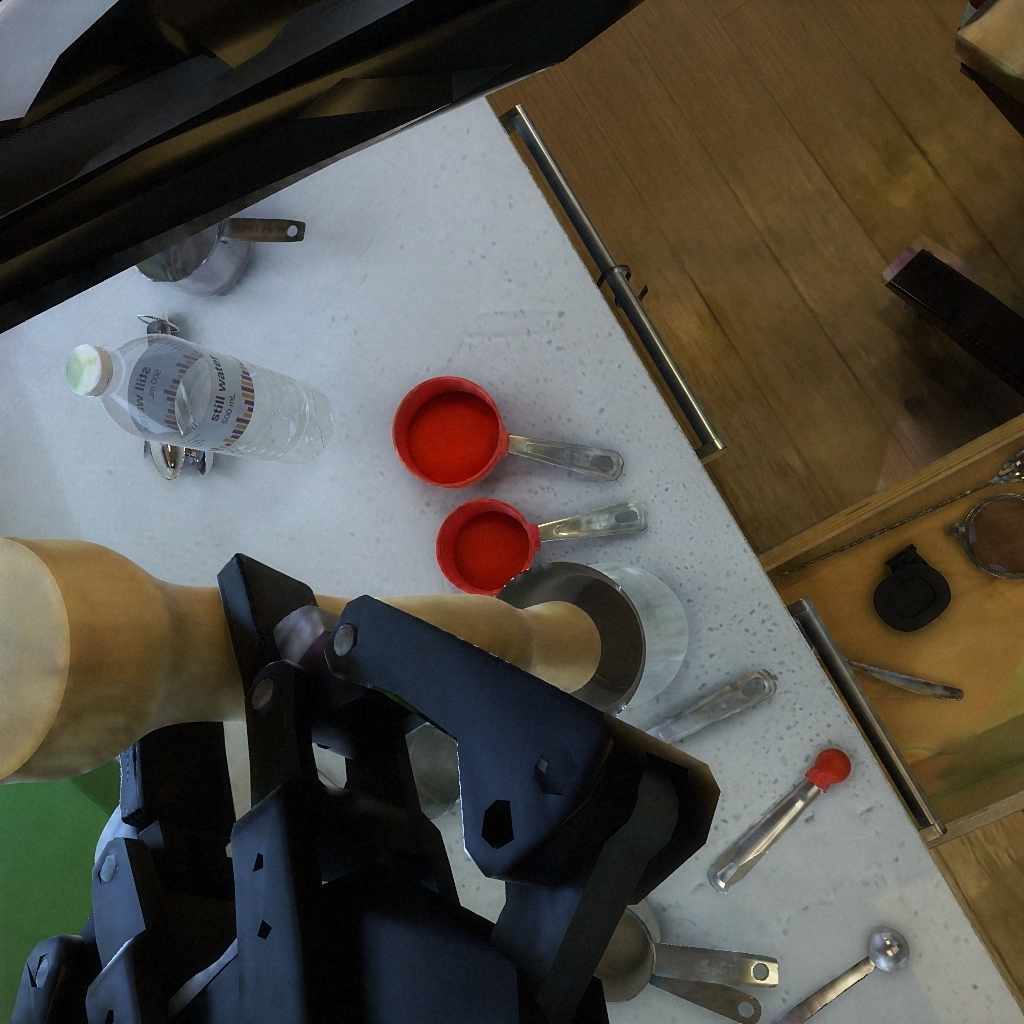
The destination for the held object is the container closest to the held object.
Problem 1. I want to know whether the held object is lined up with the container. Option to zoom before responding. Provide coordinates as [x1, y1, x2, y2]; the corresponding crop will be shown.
[390, 530, 680, 820]
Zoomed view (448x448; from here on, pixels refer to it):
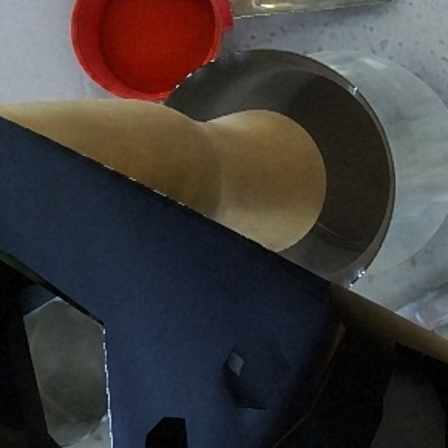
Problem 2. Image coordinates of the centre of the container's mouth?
(264, 180)
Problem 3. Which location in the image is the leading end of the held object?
(259, 181)
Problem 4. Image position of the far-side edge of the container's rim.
(146, 208)
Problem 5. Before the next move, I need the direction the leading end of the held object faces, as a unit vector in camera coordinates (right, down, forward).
[0.37, 0.14, 0.92]
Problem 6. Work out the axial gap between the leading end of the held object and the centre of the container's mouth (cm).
0.57
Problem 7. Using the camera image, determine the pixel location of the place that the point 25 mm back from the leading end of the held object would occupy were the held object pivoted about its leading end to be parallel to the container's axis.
(234, 186)
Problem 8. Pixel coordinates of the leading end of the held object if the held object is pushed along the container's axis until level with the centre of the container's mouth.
(264, 180)
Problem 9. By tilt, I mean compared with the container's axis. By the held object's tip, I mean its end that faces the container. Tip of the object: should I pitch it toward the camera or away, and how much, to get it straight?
Away, 2°
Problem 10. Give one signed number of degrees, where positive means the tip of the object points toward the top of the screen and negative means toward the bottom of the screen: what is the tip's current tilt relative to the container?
-4
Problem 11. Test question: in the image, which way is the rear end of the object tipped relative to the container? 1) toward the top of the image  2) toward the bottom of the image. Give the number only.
1
